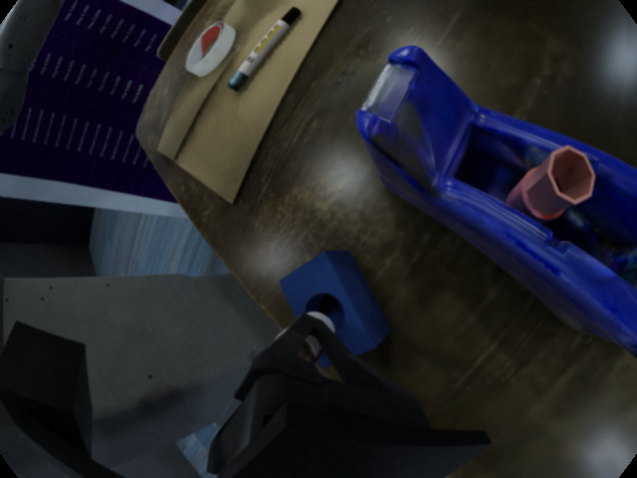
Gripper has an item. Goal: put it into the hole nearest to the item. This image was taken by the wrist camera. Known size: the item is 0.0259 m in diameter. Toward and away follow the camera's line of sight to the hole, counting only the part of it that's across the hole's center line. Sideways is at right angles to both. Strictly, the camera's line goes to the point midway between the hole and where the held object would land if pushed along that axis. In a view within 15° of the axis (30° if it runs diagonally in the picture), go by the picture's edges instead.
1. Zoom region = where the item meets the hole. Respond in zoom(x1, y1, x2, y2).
zoom(230, 280, 360, 410)
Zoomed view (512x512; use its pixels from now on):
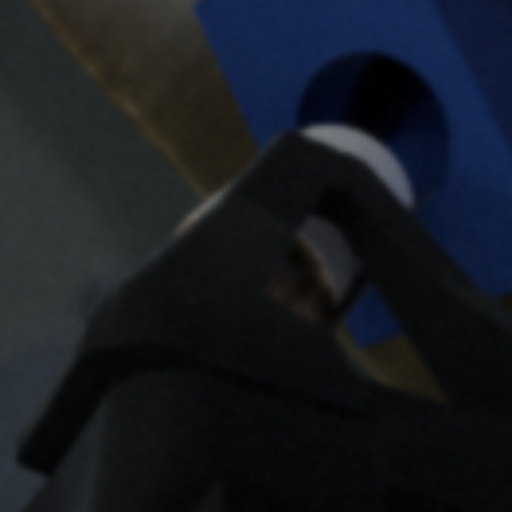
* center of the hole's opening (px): (370, 137)
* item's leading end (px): (339, 197)
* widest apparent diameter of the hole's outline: 173 px
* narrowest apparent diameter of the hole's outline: 149 px
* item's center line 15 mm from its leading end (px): (304, 232)
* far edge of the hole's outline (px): (305, 168)
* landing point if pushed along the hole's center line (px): (367, 182)
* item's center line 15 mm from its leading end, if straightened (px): (290, 221)
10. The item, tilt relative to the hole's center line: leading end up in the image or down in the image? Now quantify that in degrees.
up, 9.6°
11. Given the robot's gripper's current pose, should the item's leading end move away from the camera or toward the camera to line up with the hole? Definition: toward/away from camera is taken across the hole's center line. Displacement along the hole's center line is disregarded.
toward
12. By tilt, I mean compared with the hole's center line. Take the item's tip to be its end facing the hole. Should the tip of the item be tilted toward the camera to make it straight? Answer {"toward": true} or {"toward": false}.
{"toward": true}
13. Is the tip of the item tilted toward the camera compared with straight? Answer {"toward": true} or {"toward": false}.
{"toward": false}
